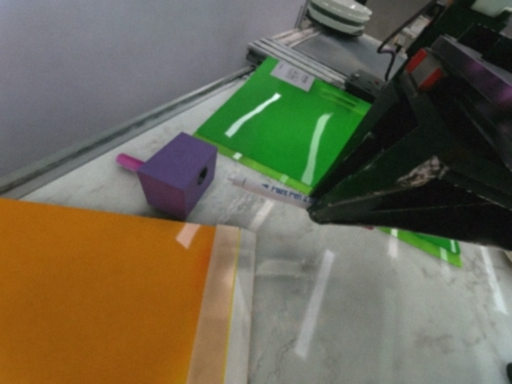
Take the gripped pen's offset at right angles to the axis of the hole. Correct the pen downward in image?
Yes
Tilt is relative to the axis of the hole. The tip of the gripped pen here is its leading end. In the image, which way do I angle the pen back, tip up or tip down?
Tip up
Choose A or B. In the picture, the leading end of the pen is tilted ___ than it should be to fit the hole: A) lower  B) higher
A
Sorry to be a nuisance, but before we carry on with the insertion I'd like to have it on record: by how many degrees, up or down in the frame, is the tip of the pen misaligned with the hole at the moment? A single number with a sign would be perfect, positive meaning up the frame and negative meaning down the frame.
-6°
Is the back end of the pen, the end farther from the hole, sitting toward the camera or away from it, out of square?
Toward the camera
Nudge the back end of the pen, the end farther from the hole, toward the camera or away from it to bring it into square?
Away from it
